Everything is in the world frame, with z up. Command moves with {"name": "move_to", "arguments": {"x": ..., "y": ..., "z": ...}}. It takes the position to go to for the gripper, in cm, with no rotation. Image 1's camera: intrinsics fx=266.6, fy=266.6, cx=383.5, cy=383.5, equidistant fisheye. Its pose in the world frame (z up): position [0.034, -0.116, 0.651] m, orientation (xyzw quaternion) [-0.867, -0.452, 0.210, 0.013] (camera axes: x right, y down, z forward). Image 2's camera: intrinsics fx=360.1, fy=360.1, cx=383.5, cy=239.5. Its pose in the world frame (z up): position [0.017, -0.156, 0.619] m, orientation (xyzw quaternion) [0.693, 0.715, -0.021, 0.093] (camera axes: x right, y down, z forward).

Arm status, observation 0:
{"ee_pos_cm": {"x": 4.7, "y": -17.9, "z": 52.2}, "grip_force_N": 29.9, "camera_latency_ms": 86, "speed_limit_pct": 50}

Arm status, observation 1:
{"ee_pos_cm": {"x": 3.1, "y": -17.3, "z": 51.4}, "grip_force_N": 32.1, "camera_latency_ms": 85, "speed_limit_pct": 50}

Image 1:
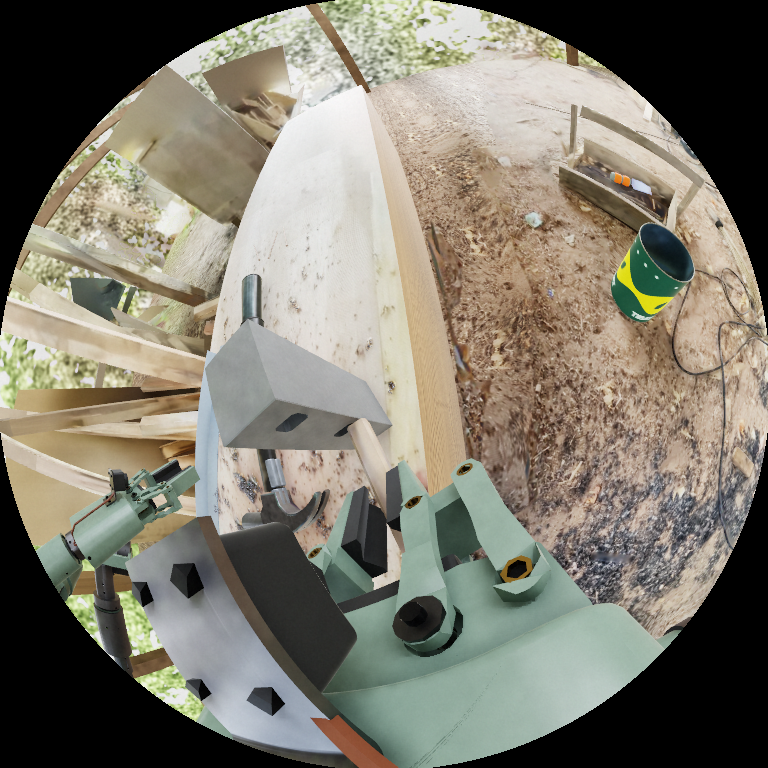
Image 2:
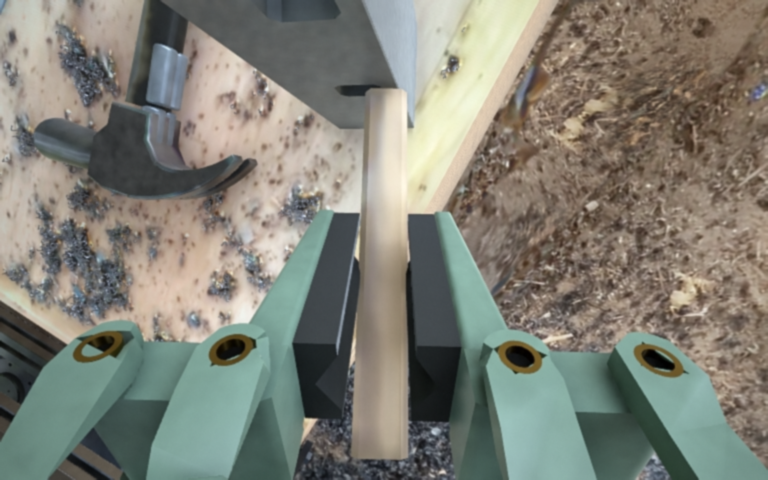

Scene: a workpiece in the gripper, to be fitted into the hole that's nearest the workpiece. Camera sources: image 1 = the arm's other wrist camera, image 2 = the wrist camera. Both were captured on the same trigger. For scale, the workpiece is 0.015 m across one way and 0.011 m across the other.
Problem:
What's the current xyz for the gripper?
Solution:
{"x": 3.1, "y": -17.3, "z": 51.4}
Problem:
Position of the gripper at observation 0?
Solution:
{"x": 4.7, "y": -17.9, "z": 52.2}
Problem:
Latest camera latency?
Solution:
85 ms
